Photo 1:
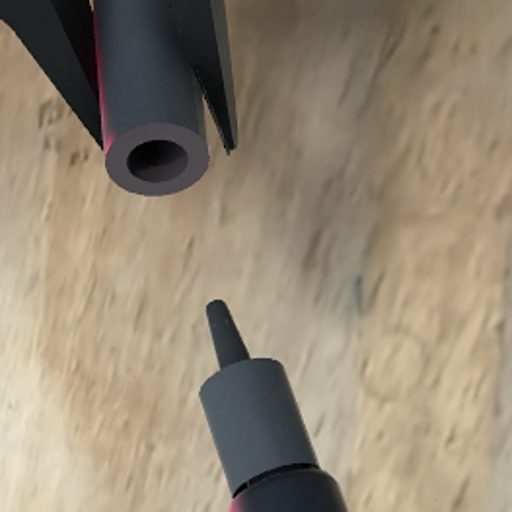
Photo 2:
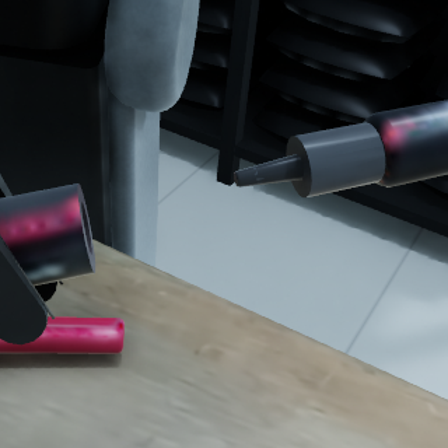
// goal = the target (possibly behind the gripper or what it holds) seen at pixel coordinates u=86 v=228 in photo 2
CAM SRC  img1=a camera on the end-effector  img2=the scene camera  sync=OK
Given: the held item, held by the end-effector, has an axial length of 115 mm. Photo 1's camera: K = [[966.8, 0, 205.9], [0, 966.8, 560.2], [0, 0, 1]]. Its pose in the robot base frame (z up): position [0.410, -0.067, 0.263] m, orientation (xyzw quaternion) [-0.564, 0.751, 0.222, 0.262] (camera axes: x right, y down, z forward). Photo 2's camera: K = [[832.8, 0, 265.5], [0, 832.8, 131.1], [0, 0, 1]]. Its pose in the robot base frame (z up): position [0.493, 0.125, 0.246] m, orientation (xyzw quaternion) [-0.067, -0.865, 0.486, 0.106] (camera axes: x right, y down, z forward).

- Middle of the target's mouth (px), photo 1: [157, 161]
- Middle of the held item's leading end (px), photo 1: [214, 304]
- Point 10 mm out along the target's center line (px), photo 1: [163, 219]
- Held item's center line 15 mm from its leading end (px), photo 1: [247, 400]
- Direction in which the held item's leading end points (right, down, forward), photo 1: [-0.28, -0.91, 0.31]
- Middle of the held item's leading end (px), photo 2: [235, 179]
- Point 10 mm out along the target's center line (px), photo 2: [145, 216]
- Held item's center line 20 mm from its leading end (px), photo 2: [335, 159]
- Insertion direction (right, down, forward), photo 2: [-0.97, 0.18, -0.14]
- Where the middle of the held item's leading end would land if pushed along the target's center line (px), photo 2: [86, 208]
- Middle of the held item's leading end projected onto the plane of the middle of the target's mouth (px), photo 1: [196, 139]

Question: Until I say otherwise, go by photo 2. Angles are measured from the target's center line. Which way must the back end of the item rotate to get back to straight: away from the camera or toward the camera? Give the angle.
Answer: Toward the camera, 11°

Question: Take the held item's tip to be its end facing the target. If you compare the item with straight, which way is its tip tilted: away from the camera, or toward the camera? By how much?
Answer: Toward the camera, 11 degrees

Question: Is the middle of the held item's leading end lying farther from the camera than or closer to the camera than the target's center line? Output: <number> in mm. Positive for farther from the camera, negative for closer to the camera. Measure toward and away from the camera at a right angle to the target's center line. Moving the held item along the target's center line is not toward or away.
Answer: +6

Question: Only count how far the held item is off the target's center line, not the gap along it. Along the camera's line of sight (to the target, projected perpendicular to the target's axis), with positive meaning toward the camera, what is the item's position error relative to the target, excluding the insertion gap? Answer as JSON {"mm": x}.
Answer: {"mm": -6}

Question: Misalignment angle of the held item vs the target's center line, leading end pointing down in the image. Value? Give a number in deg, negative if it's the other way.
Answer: 0
